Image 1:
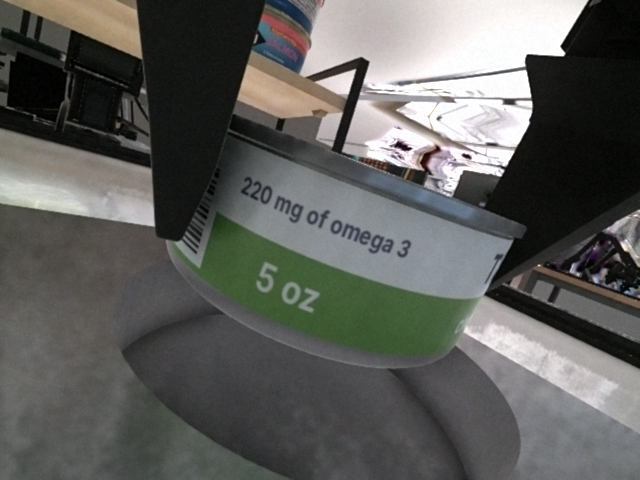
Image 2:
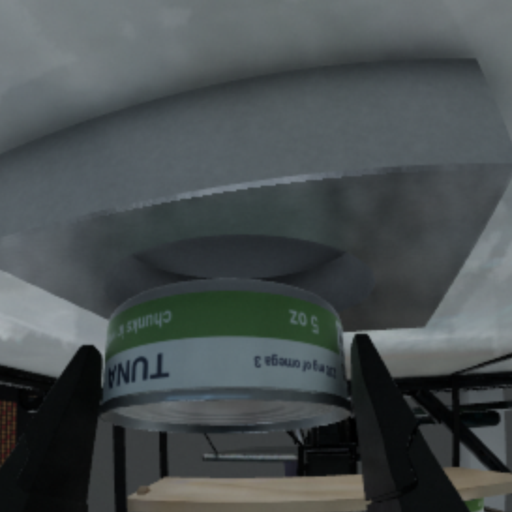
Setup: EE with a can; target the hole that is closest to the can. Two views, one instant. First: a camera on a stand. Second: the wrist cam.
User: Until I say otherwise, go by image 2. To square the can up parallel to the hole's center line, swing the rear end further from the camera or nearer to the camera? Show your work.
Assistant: If it were straight, the can would be seen about 76° from end-on
It's seen about 70° from end-on
Its rear end leans 76 - 70 = 6° nearer to the camera, so its leading end points further from the camera
Answer: further
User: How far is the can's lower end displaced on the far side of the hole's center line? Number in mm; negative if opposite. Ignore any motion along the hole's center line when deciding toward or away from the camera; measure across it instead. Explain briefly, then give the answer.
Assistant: Image 2: leading end at [224, 324], hole at [238, 294]
Image 1: leading end at [313, 276], hole at [322, 323]
Let g be the gap along the axis, d the offset away from image 2's camera, and s the offset to the right in image 2
s ≈ -4.9 mm
In image 2 it looks 10.9 mm out along the axis: 0.95 g + 0.31 d + 0.01 s = 10.9
In image 1 it looks -7.1 mm across the axis (right is positive): -0.54 d - 0.84 s = -7.1
Solving: g = 4.7 mm, d = 20.8 mm
Answer: 20.8
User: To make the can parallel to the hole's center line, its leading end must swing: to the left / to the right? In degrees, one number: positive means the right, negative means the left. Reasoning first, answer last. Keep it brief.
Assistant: Leading end at [224, 324]
30 mm back along its center line: [225, 407]
If it were straight, that would be at [224, 408]
The difference has a component of 0.9 px to the right
At about 2.89 px/mm, that's 0.9 / 2.89 = 0.3 mm
Its rear end leans asin(0.3 / 30) = 1° that way, so its leading end points to the left
Answer: 1
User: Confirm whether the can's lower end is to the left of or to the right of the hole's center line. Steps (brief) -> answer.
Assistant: Leading end at [224, 324], hole at [238, 294]
Gap along the axis ≈ 4.6 mm
Pushed straight in, it lands at [224, 312]
Its miss has a component of 14.5 px to the left
Scale that way ≈ 2.94 px/mm
Offset = 14.5 / 2.94 = 4.9 mm
Answer: left
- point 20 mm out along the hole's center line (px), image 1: [350, 244]
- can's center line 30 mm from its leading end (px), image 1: [351, 180]
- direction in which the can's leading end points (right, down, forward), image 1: [-0.35, 0.90, 0.25]
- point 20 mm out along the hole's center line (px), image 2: [239, 356]
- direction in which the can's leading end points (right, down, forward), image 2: [-0.01, -0.96, 0.29]
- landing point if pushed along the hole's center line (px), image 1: [308, 290]
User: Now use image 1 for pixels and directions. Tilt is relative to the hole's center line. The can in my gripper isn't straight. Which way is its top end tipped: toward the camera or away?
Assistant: Toward the camera.
